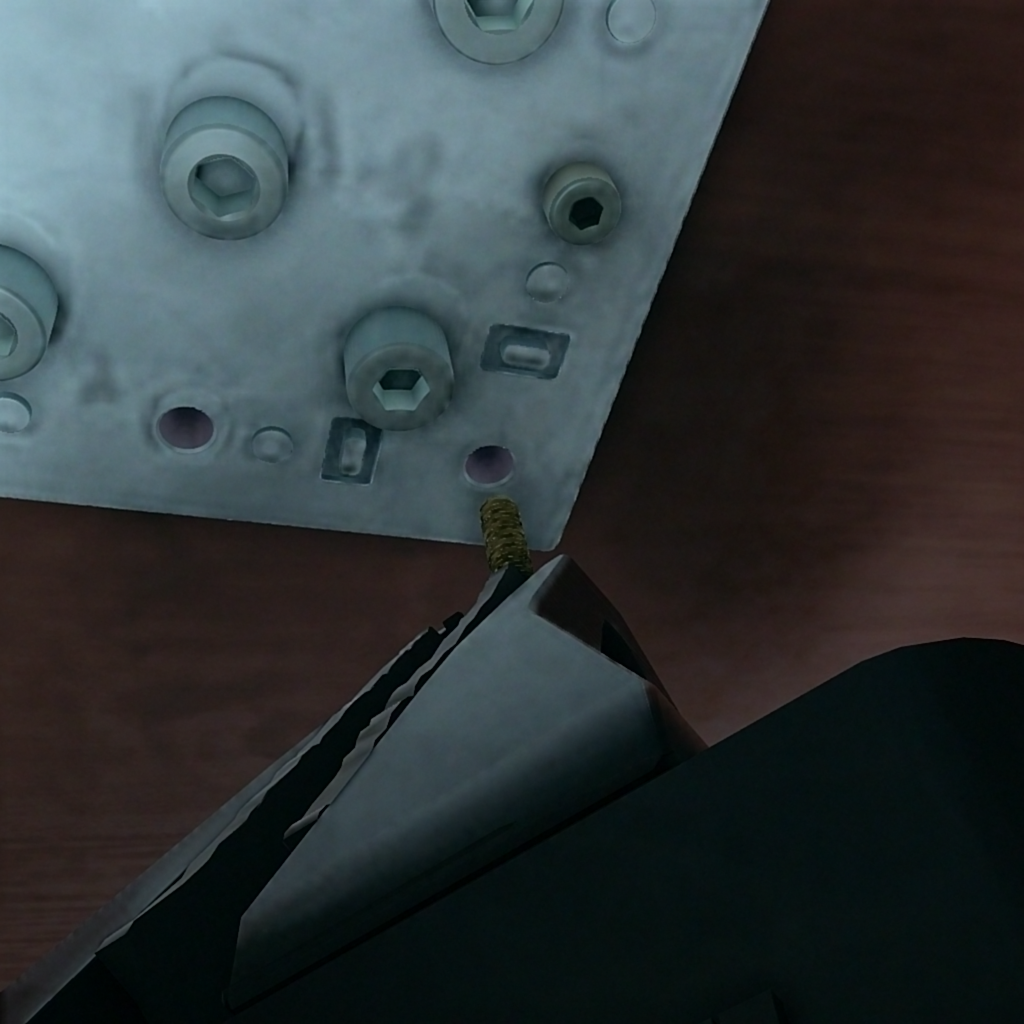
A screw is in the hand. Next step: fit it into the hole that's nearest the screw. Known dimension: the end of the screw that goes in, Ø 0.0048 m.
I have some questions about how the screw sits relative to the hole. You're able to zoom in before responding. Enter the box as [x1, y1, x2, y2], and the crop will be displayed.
[350, 380, 600, 630]
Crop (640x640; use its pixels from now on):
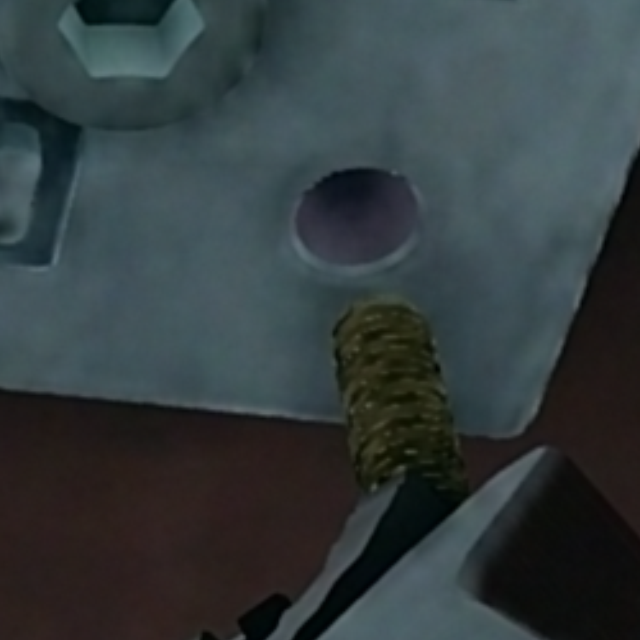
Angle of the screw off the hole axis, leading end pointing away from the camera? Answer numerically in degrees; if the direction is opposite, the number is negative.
1
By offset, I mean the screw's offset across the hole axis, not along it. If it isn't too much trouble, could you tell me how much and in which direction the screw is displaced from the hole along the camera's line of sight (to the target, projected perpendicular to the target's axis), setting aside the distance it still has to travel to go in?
4.0 mm toward the camera
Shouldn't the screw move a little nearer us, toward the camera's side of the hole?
No
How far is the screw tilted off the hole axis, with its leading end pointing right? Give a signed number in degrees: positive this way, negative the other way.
0
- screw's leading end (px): [378, 322]
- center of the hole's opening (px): [358, 221]
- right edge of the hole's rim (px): [419, 207]
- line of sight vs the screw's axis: 40°
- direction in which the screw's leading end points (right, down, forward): [-0.15, -0.63, 0.76]
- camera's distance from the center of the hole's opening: 15.1 cm
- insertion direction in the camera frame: [-0.16, -0.65, 0.75]
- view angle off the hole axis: 39°
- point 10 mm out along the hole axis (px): [386, 345]
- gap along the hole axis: 12.7 mm
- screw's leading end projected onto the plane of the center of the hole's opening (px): [342, 163]
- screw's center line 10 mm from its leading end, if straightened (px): [411, 463]
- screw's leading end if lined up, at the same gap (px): [394, 381]
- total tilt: 1°
